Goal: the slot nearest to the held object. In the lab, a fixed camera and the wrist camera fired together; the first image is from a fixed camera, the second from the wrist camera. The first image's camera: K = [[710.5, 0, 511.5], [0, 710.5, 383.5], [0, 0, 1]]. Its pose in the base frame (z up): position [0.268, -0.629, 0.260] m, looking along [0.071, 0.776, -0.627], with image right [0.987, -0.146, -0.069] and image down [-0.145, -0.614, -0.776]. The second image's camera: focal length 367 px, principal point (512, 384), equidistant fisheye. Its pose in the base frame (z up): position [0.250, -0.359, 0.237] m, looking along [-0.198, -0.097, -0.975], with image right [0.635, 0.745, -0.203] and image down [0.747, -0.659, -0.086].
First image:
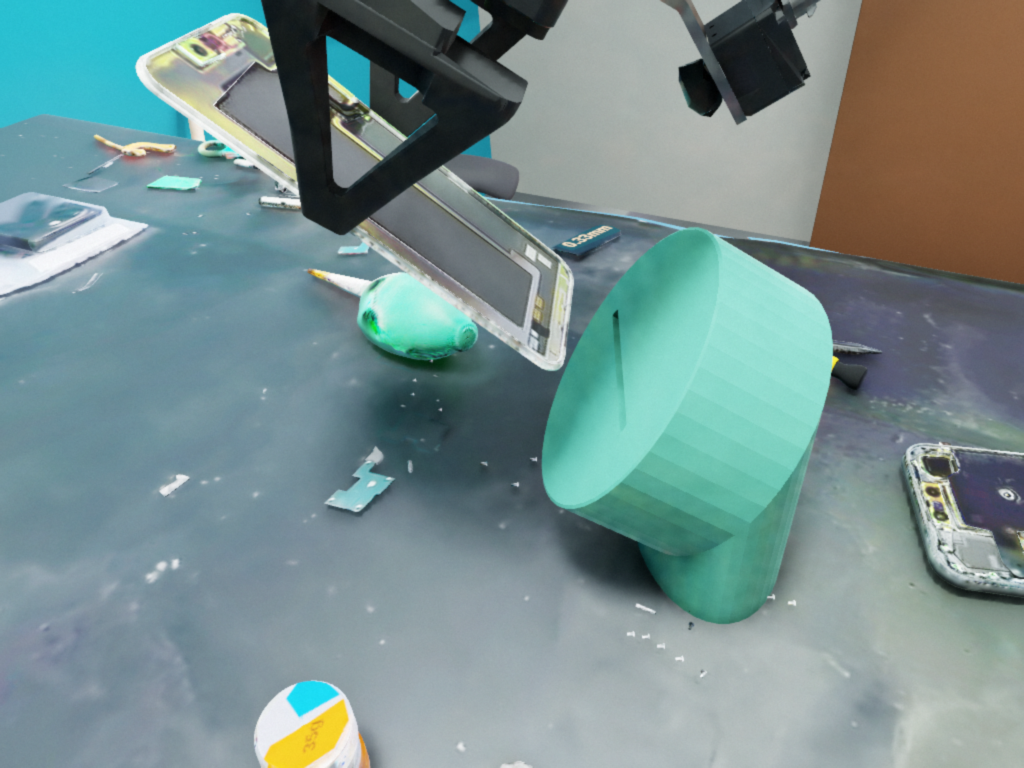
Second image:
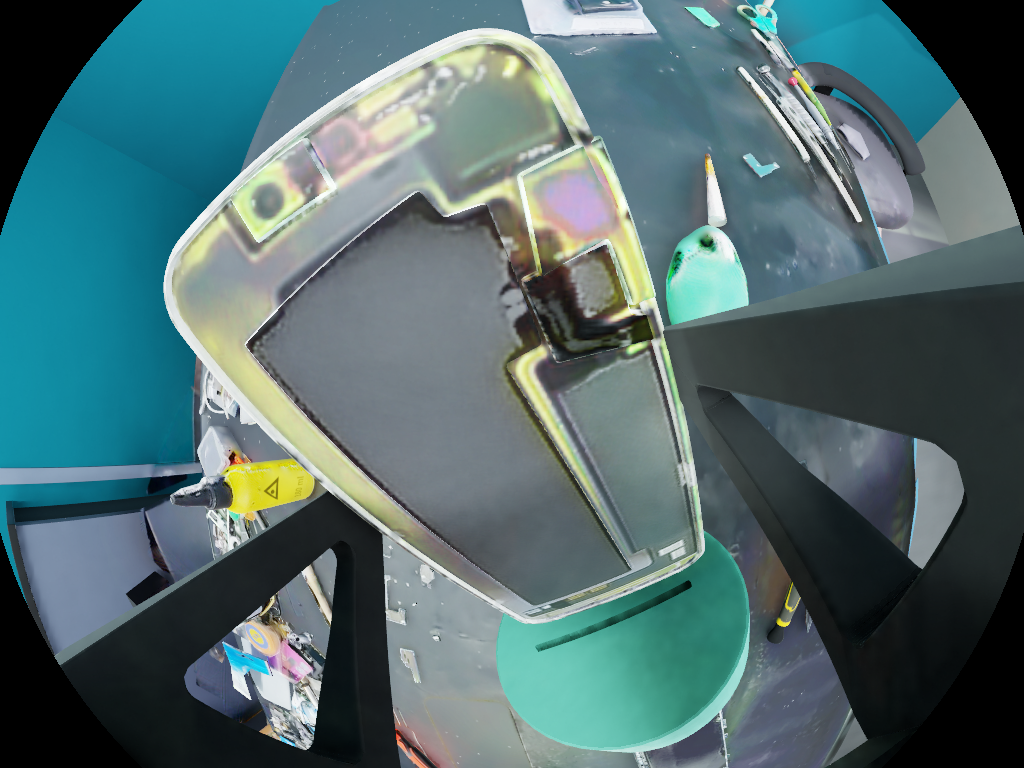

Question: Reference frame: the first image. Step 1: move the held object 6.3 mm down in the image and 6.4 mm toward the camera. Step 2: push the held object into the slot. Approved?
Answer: Not yet. Tilt the held object's back end 9° down in the image and 3° away from the camera, pivoting on its leading end. Roll it 2° counterclockwise, as seen from its back end. Then make that move, and slide it straight in.
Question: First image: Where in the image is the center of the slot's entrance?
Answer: (618, 364)
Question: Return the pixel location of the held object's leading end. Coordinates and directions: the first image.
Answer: (569, 321)
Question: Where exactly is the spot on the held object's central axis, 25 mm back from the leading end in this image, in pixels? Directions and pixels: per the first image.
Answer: (521, 284)
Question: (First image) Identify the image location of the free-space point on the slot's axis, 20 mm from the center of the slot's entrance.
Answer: (576, 342)
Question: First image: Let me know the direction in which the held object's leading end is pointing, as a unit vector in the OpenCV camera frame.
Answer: [0.78, 0.55, 0.31]
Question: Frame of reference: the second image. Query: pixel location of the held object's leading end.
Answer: (615, 596)
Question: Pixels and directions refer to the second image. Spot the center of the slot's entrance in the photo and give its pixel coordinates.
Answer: (612, 620)
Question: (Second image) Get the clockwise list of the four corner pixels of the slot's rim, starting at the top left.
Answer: (534, 645), (688, 579), (692, 586), (536, 652)
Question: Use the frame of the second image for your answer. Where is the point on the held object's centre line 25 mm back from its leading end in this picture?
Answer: (600, 577)
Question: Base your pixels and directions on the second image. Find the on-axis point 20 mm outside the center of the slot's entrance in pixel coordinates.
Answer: (598, 605)
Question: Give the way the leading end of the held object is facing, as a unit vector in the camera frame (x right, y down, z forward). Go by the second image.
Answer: [0.43, 0.73, 0.54]
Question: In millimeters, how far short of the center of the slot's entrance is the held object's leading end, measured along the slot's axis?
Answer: 24.8 mm
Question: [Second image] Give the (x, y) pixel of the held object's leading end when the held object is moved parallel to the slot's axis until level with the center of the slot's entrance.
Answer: (631, 617)
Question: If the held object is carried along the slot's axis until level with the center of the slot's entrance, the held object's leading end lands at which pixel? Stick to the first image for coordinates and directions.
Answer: (621, 348)
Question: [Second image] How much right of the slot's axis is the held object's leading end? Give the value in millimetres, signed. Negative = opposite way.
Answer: 8.9
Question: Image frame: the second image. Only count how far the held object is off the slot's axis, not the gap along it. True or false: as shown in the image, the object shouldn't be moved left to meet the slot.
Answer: False
